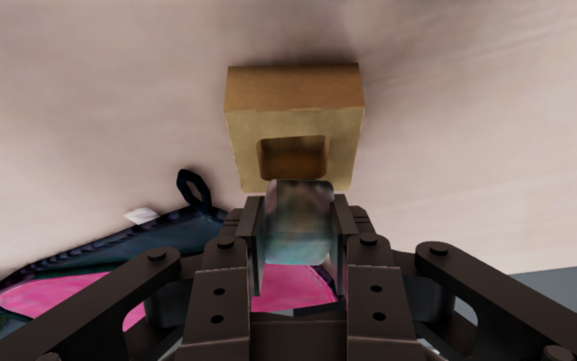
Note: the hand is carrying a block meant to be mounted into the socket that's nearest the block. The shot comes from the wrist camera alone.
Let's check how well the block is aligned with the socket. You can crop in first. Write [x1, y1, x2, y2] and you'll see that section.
[190, 100, 360, 270]
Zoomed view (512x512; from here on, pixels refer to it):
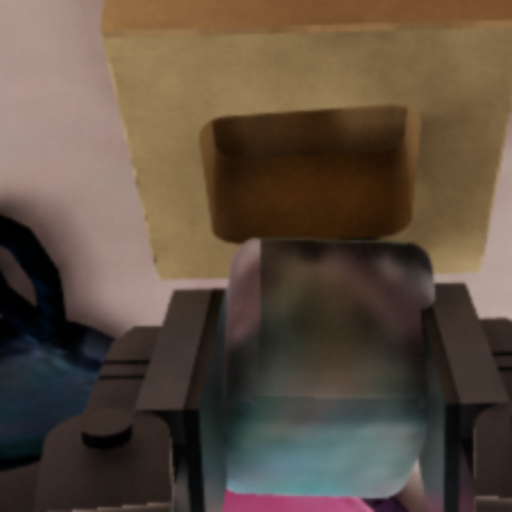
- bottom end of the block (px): [320, 287]
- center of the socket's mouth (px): [310, 180]
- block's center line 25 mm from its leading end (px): [324, 455]
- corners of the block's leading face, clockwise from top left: [238, 222], [429, 236], [392, 343], [223, 332]
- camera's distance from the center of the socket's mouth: 15.8 cm
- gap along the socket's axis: 10.2 mm
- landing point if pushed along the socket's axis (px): [319, 224]
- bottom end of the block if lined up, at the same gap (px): [311, 244]

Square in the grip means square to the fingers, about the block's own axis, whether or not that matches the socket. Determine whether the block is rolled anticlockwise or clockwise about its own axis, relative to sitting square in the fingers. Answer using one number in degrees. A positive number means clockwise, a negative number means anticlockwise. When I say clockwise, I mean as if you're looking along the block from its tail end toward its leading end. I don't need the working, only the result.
9

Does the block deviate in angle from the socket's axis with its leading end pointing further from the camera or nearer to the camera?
further

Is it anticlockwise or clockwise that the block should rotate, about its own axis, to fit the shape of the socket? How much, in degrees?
anticlockwise, 9°

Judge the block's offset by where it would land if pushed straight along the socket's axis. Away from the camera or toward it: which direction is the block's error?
Away from the camera.

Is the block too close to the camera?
No.
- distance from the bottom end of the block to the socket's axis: 10.5 mm
